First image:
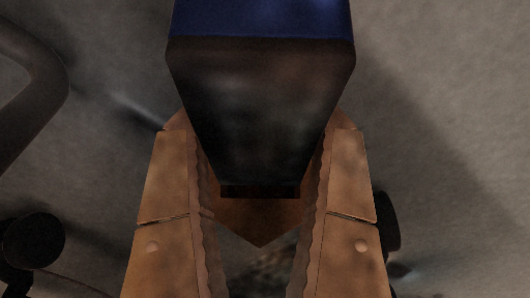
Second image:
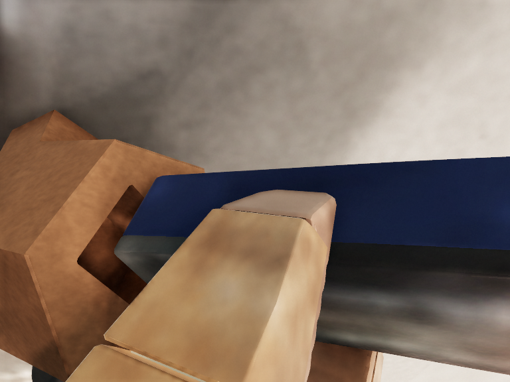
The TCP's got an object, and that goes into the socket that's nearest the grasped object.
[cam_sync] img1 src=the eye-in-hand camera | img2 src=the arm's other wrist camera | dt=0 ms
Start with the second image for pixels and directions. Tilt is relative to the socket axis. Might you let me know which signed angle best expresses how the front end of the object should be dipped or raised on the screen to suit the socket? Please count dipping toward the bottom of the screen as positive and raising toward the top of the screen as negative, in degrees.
-5°
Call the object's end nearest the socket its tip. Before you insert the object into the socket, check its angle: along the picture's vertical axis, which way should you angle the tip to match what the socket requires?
Up
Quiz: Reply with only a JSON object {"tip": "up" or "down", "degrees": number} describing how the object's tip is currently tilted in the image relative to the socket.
{"tip": "down", "degrees": 5}
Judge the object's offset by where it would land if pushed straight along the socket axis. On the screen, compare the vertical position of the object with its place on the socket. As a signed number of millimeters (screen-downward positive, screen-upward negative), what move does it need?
+5.0 mm
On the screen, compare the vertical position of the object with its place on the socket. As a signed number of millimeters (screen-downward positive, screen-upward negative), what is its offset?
-5.0 mm
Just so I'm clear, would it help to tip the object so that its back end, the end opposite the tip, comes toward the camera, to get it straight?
Yes
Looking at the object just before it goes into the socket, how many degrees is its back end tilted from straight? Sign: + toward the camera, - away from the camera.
-3°
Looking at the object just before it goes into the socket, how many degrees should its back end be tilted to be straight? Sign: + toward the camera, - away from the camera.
+3°
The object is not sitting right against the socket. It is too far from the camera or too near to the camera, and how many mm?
Too far from the camera, by 1.9 mm.
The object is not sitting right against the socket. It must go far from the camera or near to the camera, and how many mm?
Near to the camera, by 1.9 mm.
